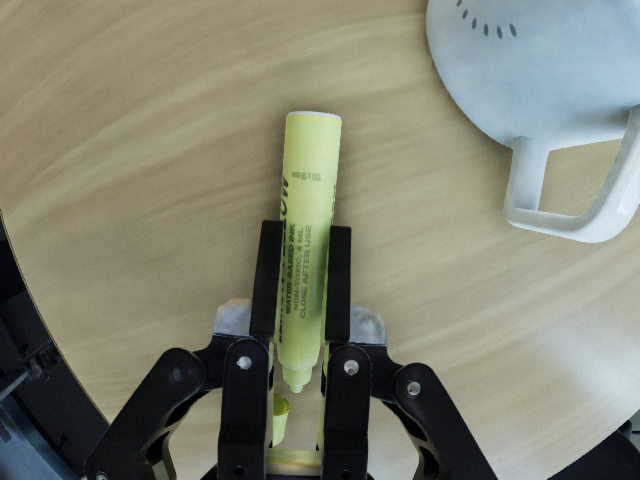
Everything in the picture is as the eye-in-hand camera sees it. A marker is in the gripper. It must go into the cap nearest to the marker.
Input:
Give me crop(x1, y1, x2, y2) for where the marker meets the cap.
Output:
crop(230, 330, 360, 460)
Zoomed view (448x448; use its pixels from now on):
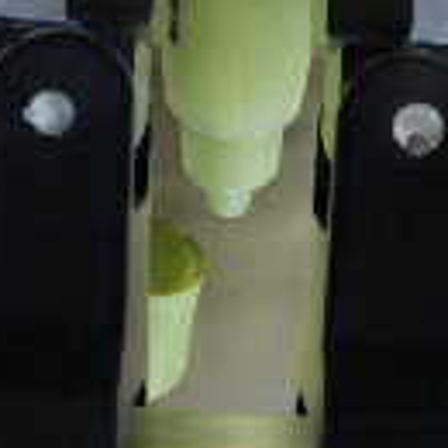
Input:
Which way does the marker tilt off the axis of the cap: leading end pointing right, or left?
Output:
Right
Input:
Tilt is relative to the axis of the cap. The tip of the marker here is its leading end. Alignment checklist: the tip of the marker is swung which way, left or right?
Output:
right
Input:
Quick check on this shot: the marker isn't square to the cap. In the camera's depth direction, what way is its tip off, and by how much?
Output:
Away from the camera, 2.7°
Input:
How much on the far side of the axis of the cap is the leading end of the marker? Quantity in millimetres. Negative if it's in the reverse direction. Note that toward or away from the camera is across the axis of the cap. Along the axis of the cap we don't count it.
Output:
-0.5
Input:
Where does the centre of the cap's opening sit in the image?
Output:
[148, 253]
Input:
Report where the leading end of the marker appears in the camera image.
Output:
[227, 215]
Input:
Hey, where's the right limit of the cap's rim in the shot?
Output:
[194, 267]
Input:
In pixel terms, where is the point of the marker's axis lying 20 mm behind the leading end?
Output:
[233, 92]
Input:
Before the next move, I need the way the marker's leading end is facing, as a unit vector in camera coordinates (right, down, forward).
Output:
[-0.08, 0.97, 0.25]
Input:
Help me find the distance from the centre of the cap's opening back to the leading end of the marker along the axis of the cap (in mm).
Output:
11.2
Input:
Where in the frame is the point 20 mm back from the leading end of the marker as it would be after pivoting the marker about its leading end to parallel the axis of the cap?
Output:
[265, 94]
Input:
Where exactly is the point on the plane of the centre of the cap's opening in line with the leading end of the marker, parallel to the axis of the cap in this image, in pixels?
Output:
[208, 273]
